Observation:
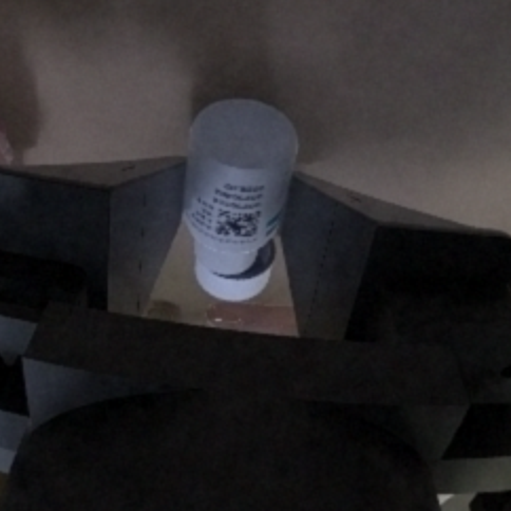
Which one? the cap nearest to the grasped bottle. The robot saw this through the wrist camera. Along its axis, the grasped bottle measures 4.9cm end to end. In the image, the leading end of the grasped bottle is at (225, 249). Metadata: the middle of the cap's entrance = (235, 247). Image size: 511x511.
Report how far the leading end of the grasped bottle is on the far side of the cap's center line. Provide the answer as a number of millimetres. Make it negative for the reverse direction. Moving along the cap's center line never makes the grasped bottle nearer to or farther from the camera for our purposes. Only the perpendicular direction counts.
-2.1
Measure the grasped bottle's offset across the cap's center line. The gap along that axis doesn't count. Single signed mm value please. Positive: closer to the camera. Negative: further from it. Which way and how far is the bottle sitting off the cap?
2.1
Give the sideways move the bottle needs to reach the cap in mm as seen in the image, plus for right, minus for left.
+3.0 mm
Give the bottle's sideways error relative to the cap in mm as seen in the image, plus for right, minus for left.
-3.0 mm
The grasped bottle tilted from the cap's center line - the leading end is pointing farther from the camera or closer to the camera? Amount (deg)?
farther, 1°
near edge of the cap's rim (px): (232, 274)
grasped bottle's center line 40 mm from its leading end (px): (241, 154)
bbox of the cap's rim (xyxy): [201, 221, 270, 275]
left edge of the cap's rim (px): (201, 242)
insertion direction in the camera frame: [-0.10, 0.78, 0.61]
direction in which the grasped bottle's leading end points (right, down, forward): [-0.12, 0.77, 0.63]
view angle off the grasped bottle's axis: 37°
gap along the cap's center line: 1.0 mm
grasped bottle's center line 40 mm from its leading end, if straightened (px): (238, 151)
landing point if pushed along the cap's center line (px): (225, 251)
